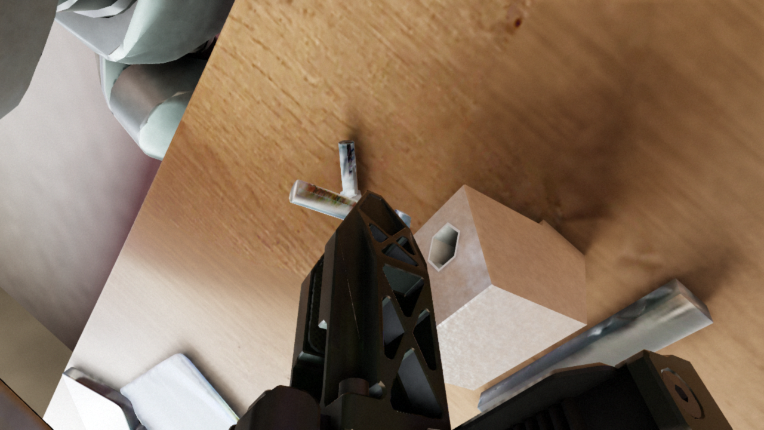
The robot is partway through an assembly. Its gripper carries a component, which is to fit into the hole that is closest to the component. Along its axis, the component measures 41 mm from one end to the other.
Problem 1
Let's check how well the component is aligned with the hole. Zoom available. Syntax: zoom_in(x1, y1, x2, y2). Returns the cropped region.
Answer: zoom_in(260, 120, 500, 360)
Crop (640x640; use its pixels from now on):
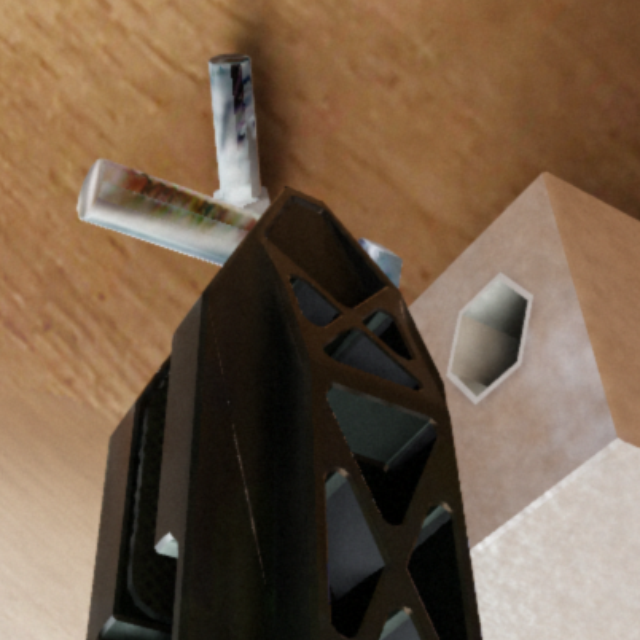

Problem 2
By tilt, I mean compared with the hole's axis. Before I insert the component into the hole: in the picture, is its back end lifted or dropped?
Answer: Dropped

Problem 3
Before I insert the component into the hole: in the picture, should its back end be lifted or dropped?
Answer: Lifted

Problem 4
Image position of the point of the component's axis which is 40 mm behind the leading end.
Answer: (96, 189)

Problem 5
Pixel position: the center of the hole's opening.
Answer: (488, 336)

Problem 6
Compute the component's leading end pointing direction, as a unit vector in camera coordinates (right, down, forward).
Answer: [0.83, 0.29, 0.48]

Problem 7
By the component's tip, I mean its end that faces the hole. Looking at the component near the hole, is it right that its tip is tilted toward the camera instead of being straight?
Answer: No

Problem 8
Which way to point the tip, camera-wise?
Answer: Toward the camera.

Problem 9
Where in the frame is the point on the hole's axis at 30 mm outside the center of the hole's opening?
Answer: (307, 256)

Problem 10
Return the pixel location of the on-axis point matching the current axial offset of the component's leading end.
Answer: (372, 285)

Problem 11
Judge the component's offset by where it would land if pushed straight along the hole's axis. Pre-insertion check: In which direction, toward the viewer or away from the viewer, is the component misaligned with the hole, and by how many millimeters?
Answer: Toward the viewer, 1.9 mm

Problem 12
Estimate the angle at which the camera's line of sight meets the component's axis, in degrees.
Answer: 58°

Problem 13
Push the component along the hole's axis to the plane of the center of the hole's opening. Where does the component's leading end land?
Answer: (495, 339)

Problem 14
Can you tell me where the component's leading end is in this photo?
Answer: (378, 287)
